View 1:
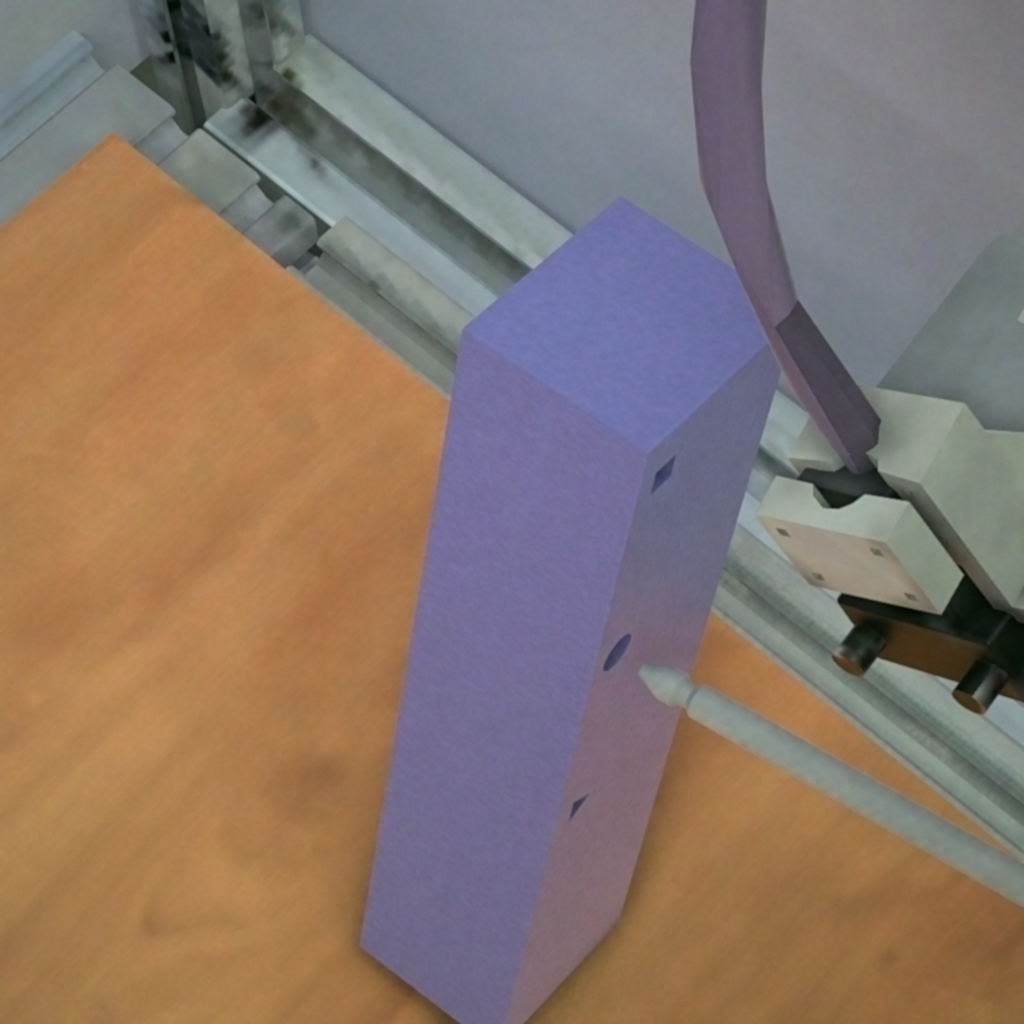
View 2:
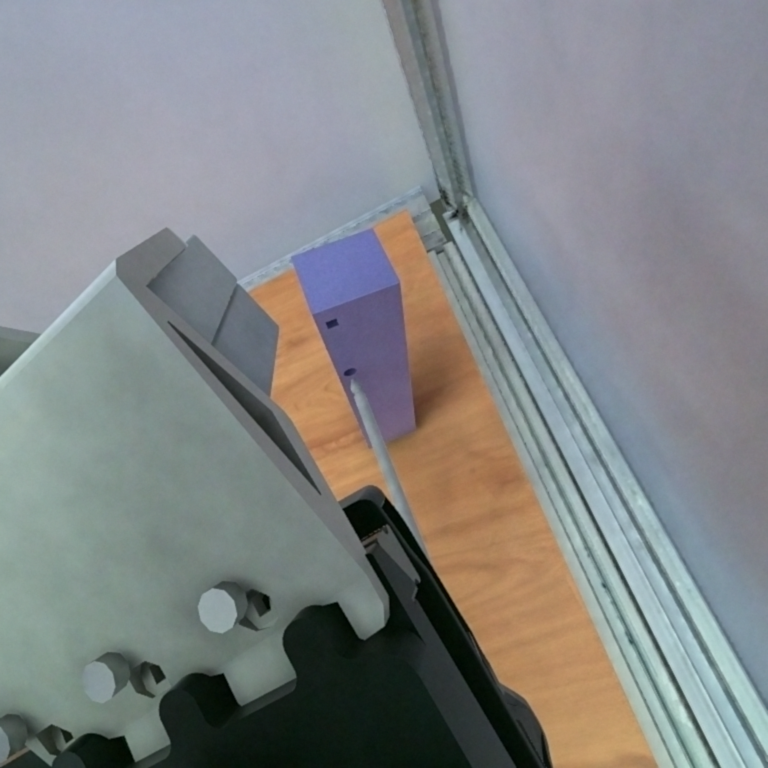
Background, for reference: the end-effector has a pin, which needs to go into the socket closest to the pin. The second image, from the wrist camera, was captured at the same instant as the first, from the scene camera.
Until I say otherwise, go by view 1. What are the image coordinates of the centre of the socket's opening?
[617, 652]

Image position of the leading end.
[641, 668]

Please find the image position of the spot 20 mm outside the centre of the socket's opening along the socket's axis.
[714, 720]

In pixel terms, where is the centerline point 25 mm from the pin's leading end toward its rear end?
[766, 739]

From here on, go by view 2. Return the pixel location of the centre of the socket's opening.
[350, 372]

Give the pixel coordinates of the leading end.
[353, 379]

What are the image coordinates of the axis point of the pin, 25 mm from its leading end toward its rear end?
[367, 415]

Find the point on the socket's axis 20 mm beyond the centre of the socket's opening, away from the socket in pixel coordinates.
[362, 403]

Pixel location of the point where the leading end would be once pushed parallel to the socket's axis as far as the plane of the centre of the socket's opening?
[350, 372]

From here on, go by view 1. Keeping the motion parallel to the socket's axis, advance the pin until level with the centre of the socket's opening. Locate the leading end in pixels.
[617, 652]

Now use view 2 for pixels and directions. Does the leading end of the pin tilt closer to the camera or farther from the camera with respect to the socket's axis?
Farther
